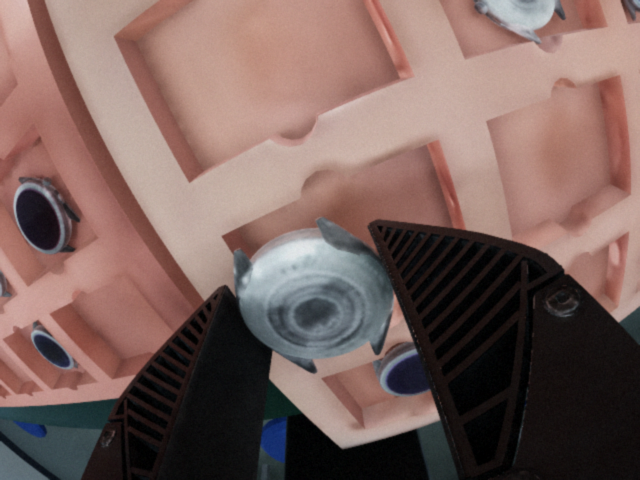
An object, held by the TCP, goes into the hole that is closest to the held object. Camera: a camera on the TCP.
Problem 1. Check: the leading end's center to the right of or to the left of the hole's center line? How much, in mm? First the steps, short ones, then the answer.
Leading end at (315, 291), hole at (361, 259)
Gap along the axis ≈ 22.3 mm
Pushed straight in, it lands at (314, 254)
Its miss has a component of 45.3 px to the left
Scale that way ≈ 2.88 px/mm
Offset = 45.3 / 2.88 = 15.7 mm
Answer: 15.7 mm left

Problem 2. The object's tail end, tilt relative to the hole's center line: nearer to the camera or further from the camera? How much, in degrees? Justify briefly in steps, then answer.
If it were straight, the object would be seen about 35° from end-on
It's seen about 38° from end-on
Its tail end leans 38 - 35 = 3° further from the camera, so its leading end points nearer to the camera
Answer: 3° further

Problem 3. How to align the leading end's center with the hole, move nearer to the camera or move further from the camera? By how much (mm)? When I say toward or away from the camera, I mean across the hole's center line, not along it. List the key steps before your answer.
Leading end at (315, 291), hole at (361, 259)
Gap along the axis ≈ 22.3 mm
Pushed straight in, it lands at (314, 254)
Its miss has a component of 13.5 px nearer to the camera
Scale that way ≈ 2.5 px/mm
Offset = 13.5 / 2.5 = 5.4 mm
Answer: 5.4 mm further
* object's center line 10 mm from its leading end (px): (316, 315)
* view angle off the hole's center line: 31°
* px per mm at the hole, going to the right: 2.8
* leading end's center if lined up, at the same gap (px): (372, 297)
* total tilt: 2°
